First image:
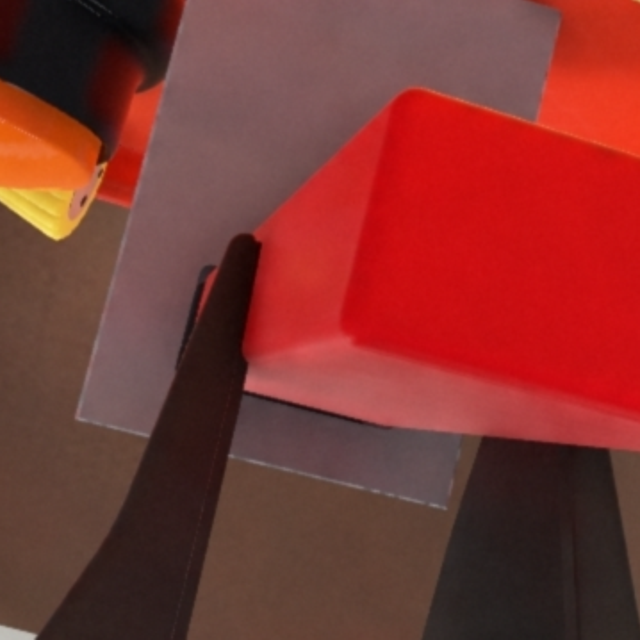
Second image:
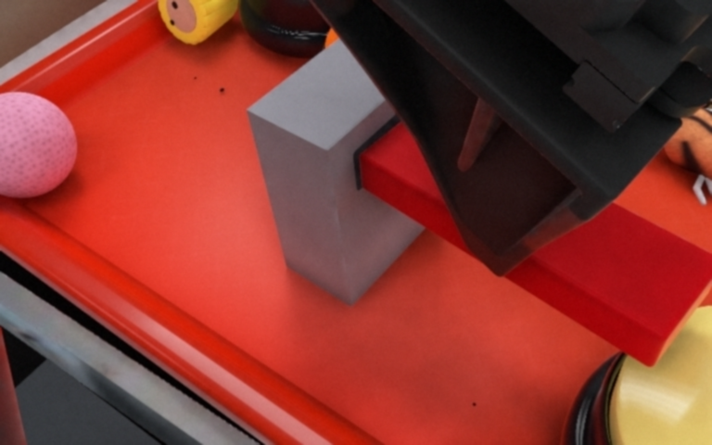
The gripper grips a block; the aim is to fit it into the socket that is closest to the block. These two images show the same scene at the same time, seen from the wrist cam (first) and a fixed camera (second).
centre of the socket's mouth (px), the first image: (299, 347)
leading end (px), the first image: (300, 349)
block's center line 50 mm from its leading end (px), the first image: (410, 327)
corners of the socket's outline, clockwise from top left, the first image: (202, 262), (421, 319), (394, 432), (172, 377)
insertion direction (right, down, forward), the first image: [-0.13, 0.07, 0.99]
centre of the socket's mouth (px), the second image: (387, 143)
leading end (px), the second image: (392, 144)
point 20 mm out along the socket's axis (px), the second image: (444, 170)
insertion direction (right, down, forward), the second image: [-0.77, -0.43, 0.47]
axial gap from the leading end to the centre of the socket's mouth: 1.8 mm
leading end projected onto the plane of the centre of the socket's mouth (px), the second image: (387, 142)
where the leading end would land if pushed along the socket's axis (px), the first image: (299, 350)
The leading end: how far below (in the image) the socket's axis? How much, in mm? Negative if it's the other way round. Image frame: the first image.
0.3
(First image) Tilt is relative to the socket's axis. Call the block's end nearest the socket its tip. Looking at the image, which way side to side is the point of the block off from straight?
Left
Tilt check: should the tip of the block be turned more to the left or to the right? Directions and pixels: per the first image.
right
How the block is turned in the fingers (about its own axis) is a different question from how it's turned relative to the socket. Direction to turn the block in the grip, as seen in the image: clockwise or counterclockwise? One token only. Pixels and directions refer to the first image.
counterclockwise
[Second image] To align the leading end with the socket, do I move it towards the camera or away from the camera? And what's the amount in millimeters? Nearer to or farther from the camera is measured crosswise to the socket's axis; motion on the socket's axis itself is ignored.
away, 0.3 mm
